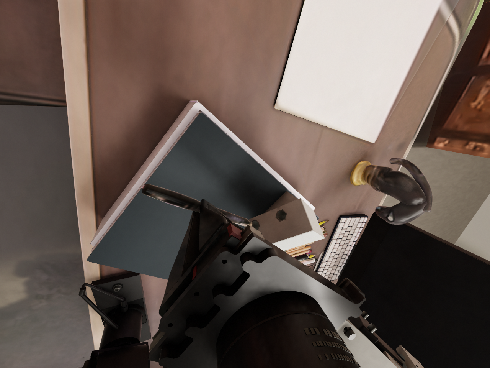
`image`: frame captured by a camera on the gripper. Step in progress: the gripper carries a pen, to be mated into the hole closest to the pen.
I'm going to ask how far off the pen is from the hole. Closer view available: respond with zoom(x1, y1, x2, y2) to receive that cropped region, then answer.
zoom(220, 190, 320, 290)
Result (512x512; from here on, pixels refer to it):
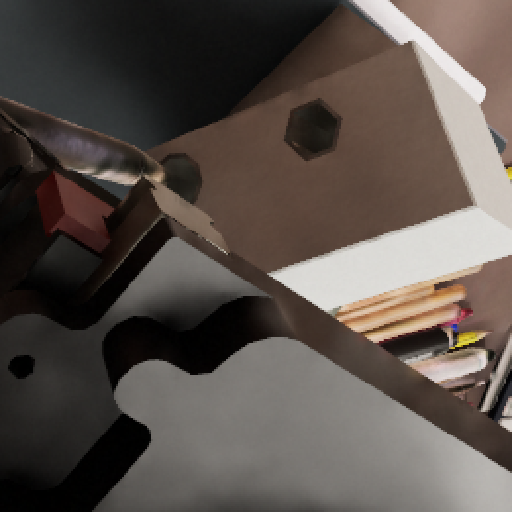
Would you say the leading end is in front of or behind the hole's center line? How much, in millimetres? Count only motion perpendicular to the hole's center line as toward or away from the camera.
2 mm behind
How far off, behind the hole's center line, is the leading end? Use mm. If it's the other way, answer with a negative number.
2
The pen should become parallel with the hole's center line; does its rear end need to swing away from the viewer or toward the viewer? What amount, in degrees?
1° away
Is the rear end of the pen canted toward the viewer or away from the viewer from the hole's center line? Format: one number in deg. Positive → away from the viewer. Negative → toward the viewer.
-1
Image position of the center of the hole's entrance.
(175, 183)
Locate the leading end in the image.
(164, 177)
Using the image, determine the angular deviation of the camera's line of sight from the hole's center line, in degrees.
33
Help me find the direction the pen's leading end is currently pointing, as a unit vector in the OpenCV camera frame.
[0.55, 0.35, 0.76]
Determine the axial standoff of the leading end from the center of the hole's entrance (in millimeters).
3
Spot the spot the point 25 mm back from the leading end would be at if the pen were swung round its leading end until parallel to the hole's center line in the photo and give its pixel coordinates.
(109, 156)
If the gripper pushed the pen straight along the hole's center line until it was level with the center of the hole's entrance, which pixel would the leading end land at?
(170, 179)
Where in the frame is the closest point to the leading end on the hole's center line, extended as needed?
(169, 181)
